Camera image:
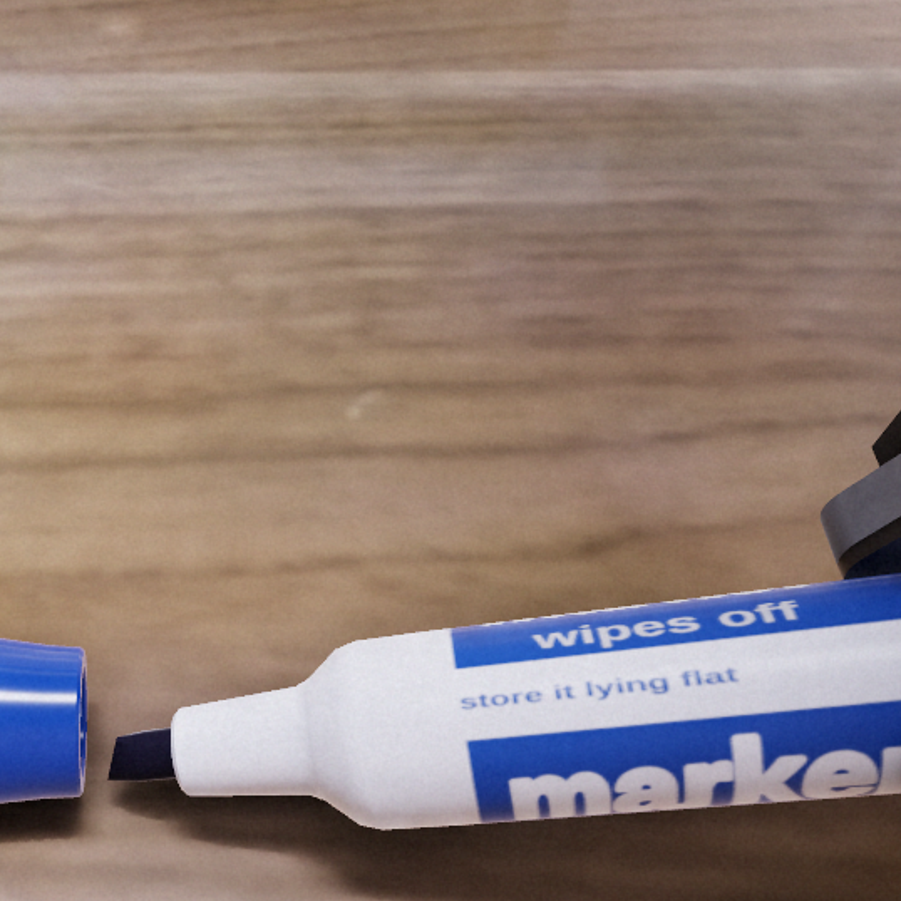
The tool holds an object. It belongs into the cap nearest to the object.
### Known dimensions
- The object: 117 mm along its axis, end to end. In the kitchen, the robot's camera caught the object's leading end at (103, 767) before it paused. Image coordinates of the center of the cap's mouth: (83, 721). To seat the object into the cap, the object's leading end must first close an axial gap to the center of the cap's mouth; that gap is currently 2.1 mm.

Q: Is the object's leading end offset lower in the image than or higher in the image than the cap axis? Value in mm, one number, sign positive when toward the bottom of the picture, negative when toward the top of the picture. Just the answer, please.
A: 4.7
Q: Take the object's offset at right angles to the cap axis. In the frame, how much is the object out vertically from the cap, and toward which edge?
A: 4.7 mm, toward the bottom edge
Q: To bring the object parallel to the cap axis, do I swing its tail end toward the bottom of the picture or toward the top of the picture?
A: down
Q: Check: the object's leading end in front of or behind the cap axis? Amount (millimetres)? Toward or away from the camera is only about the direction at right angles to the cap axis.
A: Unclear from this view: somewhere between 2.0 mm in front and 11.0 mm behind. I'd look again from closer, or from another side.
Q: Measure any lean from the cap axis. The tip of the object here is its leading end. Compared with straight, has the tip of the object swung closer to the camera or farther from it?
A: farther
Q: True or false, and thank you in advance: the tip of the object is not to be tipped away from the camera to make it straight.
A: True
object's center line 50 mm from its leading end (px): (624, 717)
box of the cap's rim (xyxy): [80, 669, 86, 774]
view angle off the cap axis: 87°
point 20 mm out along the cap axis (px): (278, 725)
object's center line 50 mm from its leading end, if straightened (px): (597, 777)
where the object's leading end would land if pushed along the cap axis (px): (83, 767)
